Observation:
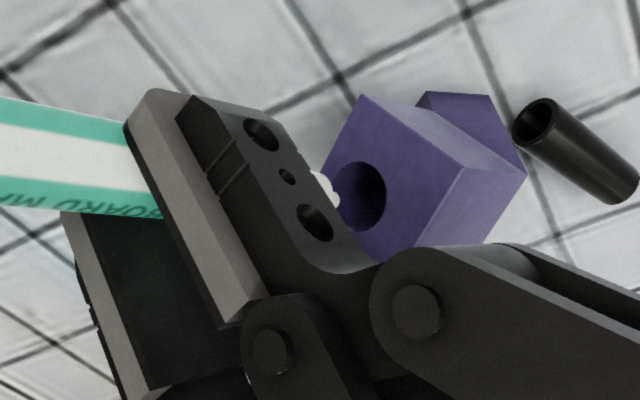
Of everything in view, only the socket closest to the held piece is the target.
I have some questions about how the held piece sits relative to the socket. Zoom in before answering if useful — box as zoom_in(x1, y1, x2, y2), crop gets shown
zoom_in(280, 160, 410, 290)
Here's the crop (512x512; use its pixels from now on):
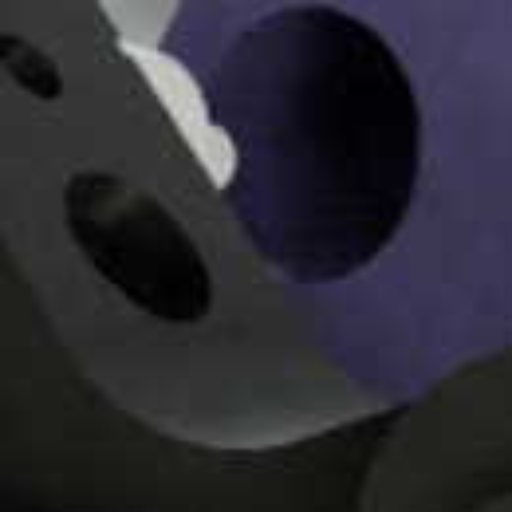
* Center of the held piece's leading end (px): (228, 163)
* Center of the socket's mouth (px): (303, 144)
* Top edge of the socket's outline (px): (307, 5)
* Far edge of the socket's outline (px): (196, 142)
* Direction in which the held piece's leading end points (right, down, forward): [0.63, 0.09, 0.77]
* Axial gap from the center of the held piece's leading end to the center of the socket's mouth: 2 mm
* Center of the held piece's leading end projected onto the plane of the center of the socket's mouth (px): (251, 163)

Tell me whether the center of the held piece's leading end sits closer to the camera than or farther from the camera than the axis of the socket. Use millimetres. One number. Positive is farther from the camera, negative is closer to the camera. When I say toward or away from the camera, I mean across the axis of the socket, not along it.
+4

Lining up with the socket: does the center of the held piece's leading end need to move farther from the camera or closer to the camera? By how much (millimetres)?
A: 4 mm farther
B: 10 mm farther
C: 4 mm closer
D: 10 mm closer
C

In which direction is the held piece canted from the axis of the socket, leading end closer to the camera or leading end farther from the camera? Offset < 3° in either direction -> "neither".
neither

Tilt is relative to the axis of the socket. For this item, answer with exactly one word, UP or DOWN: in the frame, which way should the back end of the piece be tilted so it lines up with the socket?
DOWN

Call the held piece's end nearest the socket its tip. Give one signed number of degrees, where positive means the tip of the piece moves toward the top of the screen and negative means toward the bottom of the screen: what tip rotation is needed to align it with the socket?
4
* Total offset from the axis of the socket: 4 mm
